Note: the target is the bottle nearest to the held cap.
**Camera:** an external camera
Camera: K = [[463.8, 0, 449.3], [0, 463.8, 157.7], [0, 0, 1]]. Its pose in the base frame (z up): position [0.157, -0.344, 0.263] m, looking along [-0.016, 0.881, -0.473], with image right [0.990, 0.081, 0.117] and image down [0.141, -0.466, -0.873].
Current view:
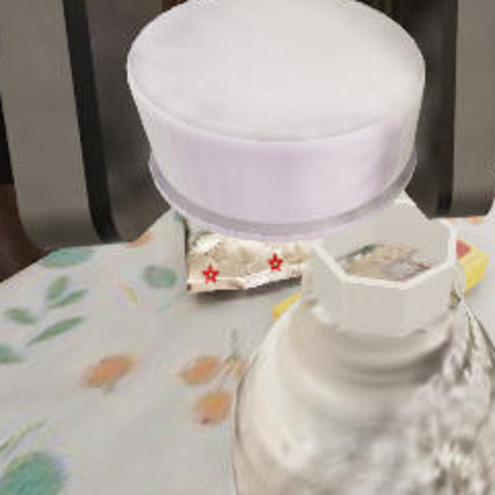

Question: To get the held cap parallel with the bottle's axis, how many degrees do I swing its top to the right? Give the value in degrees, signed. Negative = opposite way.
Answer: -1.1
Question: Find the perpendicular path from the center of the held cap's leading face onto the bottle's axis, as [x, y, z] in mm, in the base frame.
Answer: [10.8, 12.9, 0.0]
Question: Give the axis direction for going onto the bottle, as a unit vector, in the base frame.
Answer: [0.00, 0.00, -1.00]
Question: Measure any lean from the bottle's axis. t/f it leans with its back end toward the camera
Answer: true
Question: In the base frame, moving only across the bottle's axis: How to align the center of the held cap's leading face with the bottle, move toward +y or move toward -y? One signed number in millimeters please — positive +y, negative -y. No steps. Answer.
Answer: 12.9
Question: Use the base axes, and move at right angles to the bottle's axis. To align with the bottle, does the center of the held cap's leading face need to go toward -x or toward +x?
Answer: +x
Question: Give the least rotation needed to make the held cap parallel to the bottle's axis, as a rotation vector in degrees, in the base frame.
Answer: [-15, -5, 0]
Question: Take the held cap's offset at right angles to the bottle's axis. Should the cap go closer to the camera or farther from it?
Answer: Farther
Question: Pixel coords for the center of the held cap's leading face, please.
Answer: [294, 141]
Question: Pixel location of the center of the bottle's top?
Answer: [388, 236]
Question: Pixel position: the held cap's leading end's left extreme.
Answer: [156, 136]
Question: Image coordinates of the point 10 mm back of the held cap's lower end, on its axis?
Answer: [289, 76]
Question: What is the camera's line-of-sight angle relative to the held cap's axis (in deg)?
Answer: 47.3°
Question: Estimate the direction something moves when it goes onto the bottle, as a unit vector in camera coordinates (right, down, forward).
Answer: [-0.12, 0.87, 0.47]
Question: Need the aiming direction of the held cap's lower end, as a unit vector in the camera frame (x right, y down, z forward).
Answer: [-0.18, 0.71, 0.68]
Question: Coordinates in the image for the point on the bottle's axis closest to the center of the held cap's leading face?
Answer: [396, 114]
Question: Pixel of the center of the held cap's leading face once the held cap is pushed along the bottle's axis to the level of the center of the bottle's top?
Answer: [300, 278]
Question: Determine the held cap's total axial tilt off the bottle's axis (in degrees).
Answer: 15.7°
